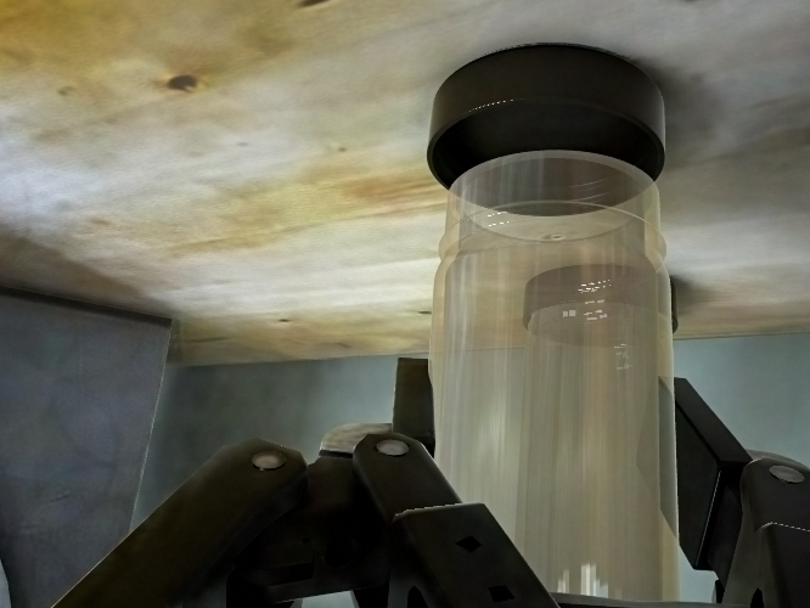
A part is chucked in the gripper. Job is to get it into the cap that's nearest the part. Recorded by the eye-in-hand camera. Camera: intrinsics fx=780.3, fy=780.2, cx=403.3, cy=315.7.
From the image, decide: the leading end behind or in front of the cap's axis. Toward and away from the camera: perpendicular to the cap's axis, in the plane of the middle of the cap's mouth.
Behind
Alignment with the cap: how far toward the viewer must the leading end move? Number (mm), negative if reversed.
5.2
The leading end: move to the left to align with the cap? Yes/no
Yes
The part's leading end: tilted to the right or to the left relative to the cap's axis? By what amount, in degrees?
Left, 2 degrees
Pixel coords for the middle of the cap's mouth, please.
(542, 165)
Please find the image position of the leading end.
(550, 203)
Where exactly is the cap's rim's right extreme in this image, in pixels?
(658, 167)
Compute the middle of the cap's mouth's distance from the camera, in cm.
17.1 cm
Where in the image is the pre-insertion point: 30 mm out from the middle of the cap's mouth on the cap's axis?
(535, 298)
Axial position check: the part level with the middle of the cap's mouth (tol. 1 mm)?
No
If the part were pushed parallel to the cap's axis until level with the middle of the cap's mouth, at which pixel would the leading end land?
(551, 177)
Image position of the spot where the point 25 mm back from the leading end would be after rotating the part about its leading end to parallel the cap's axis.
(545, 313)
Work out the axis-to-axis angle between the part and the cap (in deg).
2 degrees
